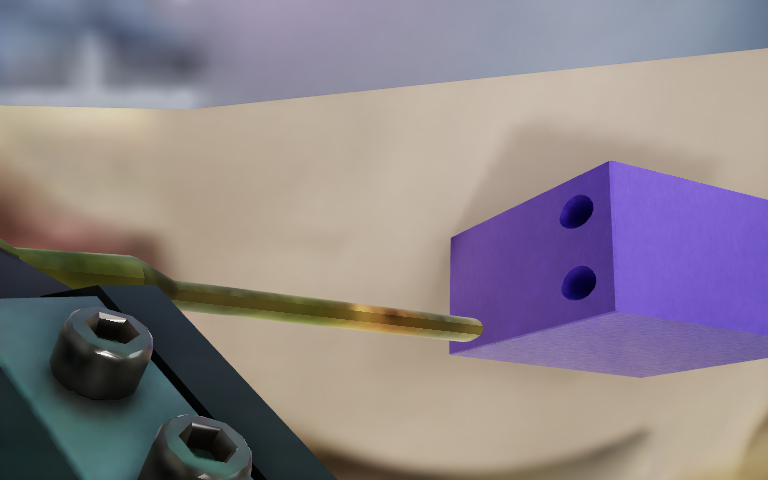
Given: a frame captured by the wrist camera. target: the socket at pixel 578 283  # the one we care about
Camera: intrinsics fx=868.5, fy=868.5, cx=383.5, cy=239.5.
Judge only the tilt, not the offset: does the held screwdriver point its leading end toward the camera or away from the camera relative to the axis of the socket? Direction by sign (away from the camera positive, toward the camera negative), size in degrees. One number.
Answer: 13

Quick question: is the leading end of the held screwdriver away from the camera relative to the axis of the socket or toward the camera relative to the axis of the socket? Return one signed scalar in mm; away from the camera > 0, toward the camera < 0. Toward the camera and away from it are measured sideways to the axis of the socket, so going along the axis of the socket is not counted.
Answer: -4

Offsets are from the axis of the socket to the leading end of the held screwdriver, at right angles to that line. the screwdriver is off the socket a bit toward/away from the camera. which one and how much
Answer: toward, 4 mm
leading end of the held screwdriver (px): (468, 330)
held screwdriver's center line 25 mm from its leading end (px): (325, 311)
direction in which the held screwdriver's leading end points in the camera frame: [0.78, 0.16, 0.61]

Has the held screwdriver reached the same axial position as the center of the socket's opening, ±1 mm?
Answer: no
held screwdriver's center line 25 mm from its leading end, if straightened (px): (306, 308)
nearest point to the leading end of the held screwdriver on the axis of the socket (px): (463, 263)
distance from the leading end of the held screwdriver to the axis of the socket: 10 mm
